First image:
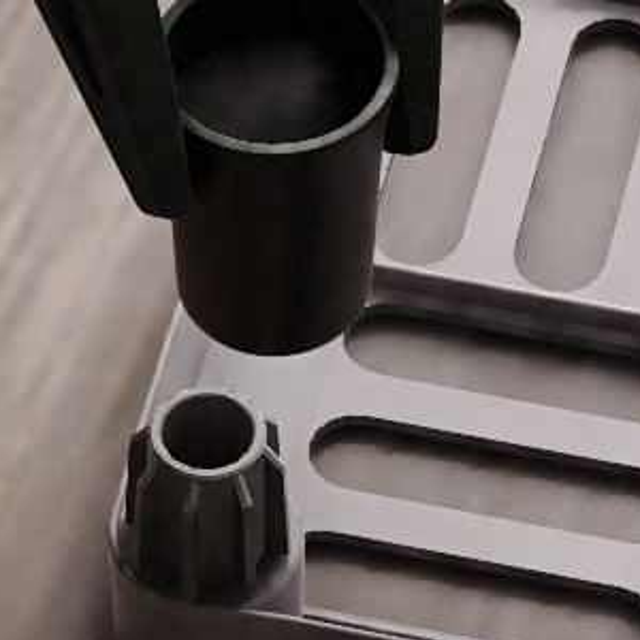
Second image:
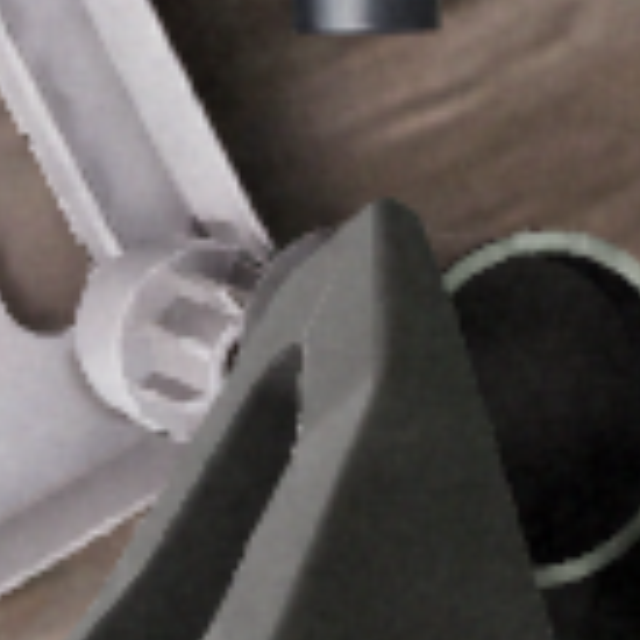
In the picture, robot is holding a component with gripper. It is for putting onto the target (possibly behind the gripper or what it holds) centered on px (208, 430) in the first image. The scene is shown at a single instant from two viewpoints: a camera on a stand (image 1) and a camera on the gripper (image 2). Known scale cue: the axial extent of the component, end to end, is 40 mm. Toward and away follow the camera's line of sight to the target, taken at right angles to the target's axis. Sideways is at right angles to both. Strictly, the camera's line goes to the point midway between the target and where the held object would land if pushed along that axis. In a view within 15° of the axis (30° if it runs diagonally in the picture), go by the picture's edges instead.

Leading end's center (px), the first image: (274, 286)
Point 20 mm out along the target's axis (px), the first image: (208, 325)
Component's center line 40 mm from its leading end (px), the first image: (273, 57)
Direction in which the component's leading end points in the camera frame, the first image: [0.04, 0.58, 0.81]
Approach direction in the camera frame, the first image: [0.03, 0.60, 0.80]
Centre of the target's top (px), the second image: (273, 370)
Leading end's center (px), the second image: (348, 341)
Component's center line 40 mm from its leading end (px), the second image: (545, 411)
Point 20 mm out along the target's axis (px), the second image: (338, 400)
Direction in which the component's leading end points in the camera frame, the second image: [-0.42, -0.10, 0.90]
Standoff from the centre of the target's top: 30.3 mm
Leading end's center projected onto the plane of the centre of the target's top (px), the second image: (247, 302)
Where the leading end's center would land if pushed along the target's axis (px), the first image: (271, 448)

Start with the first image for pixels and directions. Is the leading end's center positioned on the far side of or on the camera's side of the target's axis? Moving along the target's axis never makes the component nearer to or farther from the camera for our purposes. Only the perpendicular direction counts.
Camera's side

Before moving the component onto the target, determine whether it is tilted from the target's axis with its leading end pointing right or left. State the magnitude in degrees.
Right, 1°
